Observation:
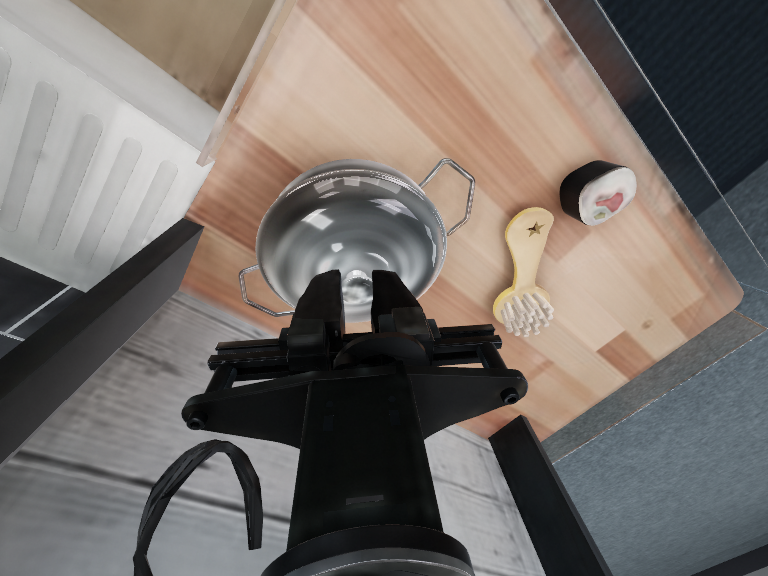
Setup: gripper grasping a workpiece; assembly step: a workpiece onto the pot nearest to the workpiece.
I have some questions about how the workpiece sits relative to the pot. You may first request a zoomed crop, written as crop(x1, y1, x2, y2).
crop(120, 10, 500, 390)
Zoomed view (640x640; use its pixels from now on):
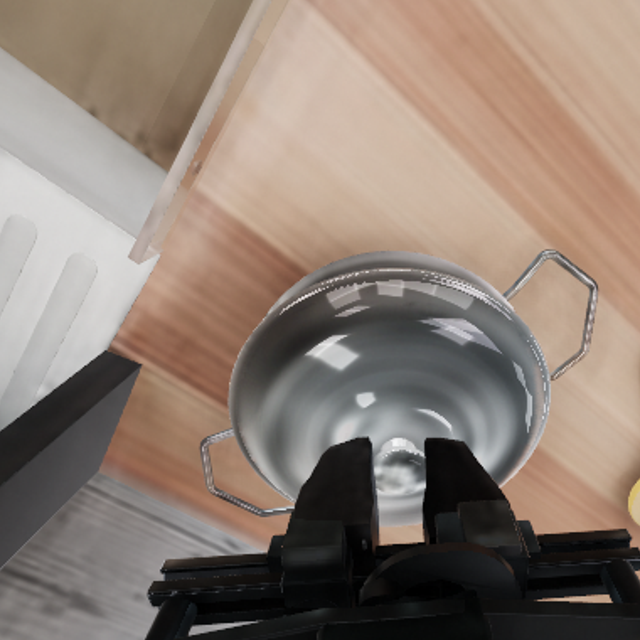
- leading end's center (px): (396, 420)
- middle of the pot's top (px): (397, 407)
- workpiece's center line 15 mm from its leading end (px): (399, 455)
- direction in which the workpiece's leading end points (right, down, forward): [-0.13, -0.69, 0.71]
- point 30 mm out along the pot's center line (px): (401, 454)
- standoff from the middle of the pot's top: 16.7 mm
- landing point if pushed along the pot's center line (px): (394, 397)

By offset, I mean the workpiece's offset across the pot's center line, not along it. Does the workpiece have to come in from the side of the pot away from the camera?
No

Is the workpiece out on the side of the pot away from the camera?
No

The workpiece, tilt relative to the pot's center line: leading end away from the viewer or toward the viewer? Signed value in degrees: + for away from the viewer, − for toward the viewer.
-13

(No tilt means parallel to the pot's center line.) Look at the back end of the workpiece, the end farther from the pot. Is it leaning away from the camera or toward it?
Away
